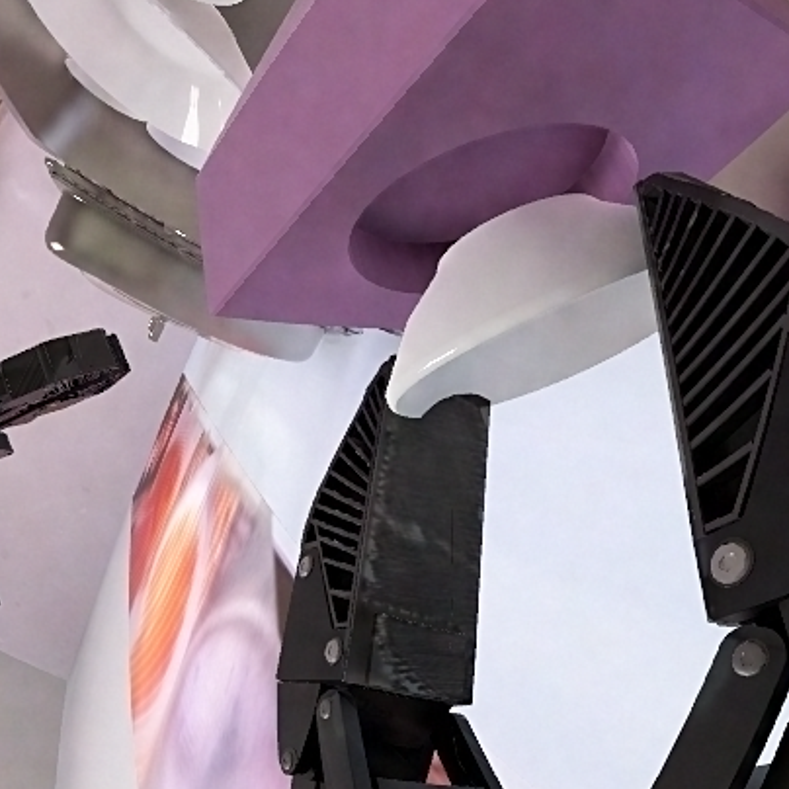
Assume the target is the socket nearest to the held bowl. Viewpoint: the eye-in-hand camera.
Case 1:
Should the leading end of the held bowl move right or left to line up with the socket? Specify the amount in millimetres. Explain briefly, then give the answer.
Leading end at (521, 242), socket at (499, 221)
Gap along the axis ≈ 6.7 mm
Pushed straight in, it lands at (509, 215)
Its miss has a component of 12.3 px right
Scale that way ≈ 4.85 px/mm
Offset = 12.3 / 4.85 = 2.5 mm
Answer: Left, 2.5 mm
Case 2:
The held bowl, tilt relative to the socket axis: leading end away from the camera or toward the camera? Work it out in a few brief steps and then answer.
If it were straight, the held bowl would be seen about 65° from end-on
It's seen about 70° from end-on
Its rear end leans 70 - 65 = 5° away from the camera, so its leading end points toward the camera
Answer: Toward
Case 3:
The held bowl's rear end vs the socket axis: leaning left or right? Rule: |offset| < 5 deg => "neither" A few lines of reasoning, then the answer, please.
Leading end at (521, 242)
20 mm back along its center line: (562, 329)
If it were straight, that would be at (557, 329)
The difference has a component of 4.4 px right
At about 5.31 px/mm, that's 4.4 / 5.31 = 0.8 mm
Its rear end leans asin(0.8 / 20) = 2° that way, so its leading end points left
Answer: neither
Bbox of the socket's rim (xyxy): [348, 123, 638, 294]
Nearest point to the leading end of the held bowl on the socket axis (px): (509, 248)
